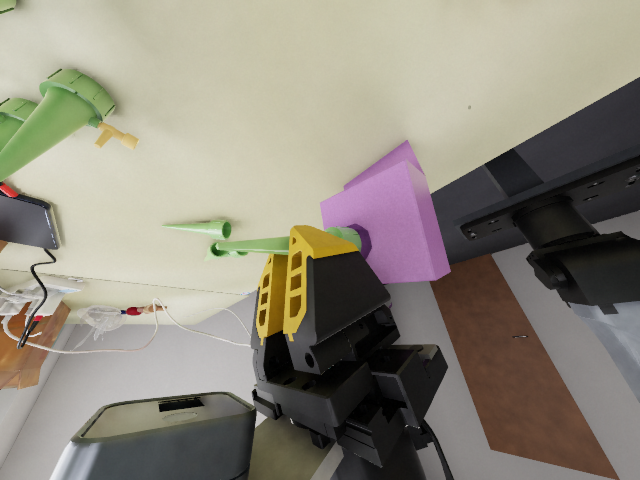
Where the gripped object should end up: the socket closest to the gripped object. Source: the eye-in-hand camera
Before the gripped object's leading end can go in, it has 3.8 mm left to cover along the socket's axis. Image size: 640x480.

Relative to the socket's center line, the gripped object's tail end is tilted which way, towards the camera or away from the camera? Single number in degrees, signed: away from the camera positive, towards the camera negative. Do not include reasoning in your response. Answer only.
6
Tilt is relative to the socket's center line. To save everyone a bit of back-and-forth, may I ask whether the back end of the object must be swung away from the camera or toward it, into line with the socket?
Toward
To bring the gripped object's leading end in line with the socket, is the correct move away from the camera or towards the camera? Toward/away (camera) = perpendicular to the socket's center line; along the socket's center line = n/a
towards
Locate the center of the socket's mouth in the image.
(353, 244)
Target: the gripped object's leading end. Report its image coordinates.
(347, 244)
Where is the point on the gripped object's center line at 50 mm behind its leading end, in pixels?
(300, 245)
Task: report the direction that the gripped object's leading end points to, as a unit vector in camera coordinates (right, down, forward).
[0.77, 0.01, 0.64]
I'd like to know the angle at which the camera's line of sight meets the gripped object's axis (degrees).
42°
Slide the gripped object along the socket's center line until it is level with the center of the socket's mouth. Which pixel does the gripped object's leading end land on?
(350, 244)
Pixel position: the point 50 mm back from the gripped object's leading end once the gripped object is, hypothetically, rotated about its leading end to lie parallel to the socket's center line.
(305, 245)
